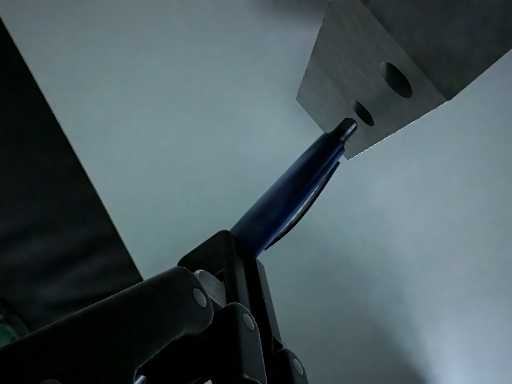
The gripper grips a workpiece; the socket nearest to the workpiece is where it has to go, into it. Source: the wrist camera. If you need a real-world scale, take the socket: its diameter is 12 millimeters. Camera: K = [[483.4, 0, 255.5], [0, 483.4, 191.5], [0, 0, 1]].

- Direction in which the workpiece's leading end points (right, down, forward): [0.66, -0.73, 0.18]
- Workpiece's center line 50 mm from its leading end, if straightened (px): [245, 211]
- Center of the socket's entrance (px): [362, 112]
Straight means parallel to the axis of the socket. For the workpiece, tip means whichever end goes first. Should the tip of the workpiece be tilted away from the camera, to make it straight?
No
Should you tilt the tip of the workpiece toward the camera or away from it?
toward
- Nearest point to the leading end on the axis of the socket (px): [355, 118]
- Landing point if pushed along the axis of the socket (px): [360, 115]
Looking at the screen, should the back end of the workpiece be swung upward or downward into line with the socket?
upward
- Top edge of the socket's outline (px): [350, 99]
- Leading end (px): [353, 120]
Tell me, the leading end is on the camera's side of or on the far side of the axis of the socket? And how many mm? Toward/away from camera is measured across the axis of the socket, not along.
Far side, 4 mm
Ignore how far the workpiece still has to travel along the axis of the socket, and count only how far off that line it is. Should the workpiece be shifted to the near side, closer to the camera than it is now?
Yes
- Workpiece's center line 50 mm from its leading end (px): [260, 225]
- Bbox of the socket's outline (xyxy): [350, 99, 374, 126]
